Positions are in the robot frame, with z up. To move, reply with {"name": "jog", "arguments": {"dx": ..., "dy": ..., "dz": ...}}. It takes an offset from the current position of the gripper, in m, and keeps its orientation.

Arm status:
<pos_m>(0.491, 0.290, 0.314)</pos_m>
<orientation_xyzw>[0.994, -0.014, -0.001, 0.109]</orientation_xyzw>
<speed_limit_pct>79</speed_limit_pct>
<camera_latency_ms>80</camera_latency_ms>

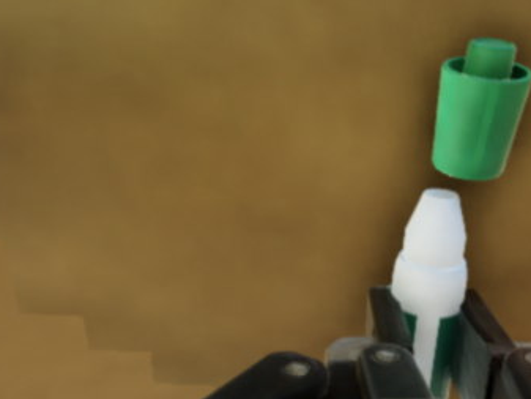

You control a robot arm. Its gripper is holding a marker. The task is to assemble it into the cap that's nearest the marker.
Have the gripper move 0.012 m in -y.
{"name": "jog", "arguments": {"dx": 0.000, "dy": -0.012, "dz": 0.000}}
